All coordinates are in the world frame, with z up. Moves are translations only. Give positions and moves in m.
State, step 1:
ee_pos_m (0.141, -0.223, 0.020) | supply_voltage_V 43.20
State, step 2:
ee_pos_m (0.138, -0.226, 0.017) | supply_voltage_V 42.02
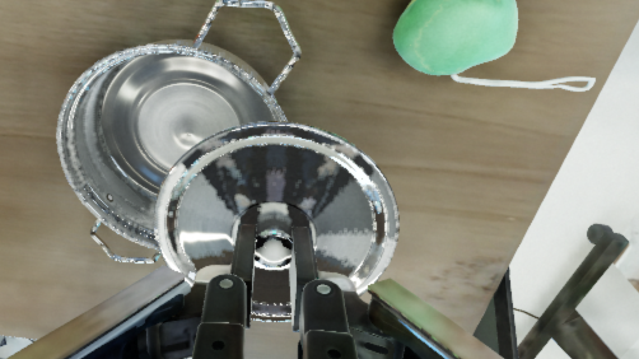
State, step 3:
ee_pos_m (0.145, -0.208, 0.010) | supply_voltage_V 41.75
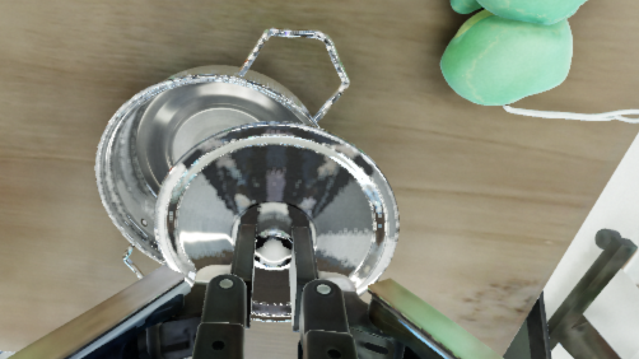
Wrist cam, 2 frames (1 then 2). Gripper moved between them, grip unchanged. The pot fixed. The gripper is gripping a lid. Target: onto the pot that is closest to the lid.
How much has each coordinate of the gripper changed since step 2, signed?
(0.007, 0.018, -0.007)

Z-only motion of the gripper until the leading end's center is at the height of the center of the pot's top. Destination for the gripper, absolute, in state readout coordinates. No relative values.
(0.145, -0.208, 0.005)
